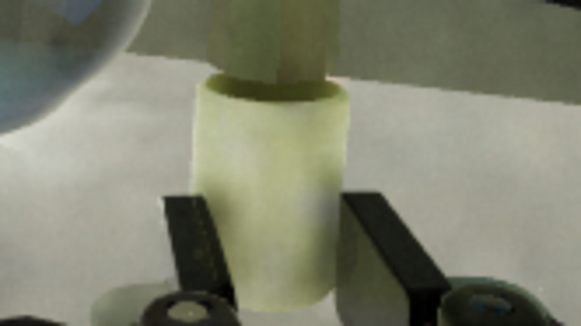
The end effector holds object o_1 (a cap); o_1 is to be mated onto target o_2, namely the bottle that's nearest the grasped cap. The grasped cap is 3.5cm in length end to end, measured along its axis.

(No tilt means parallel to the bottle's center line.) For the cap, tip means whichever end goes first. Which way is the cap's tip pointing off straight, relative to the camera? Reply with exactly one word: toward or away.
away
